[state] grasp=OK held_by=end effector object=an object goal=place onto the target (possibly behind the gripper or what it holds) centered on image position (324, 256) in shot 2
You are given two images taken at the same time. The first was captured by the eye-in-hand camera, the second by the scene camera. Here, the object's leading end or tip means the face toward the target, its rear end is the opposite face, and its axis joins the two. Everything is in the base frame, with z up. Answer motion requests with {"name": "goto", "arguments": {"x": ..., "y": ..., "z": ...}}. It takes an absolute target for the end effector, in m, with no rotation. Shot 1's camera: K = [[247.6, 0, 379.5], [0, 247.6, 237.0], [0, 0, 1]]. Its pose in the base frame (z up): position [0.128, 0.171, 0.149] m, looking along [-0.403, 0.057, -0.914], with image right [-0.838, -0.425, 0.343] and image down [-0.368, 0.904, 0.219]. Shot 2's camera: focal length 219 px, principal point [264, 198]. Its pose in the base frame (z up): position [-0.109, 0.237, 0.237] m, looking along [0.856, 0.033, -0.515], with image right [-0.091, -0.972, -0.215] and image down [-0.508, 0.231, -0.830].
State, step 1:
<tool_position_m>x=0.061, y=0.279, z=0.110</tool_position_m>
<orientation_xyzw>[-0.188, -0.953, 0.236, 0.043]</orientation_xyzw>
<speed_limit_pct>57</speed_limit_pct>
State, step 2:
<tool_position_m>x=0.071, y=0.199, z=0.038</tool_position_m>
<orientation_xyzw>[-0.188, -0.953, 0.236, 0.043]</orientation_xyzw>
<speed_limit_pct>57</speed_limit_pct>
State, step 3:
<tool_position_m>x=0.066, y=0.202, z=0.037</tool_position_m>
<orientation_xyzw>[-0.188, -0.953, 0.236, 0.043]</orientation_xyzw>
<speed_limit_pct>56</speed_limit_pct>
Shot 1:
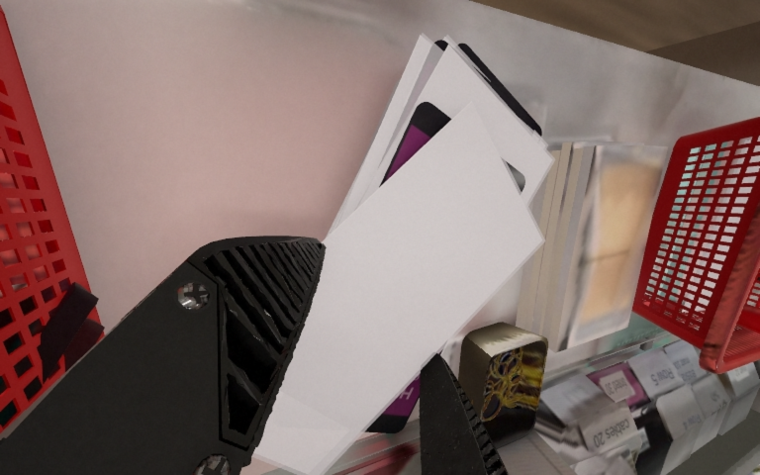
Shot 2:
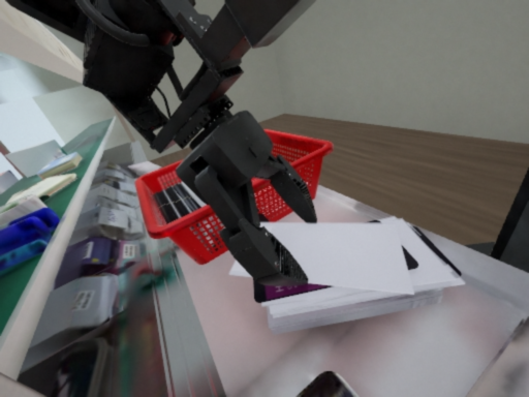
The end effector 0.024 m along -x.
{"name": "goto", "arguments": {"x": 0.042, "y": 0.202, "z": 0.037}}
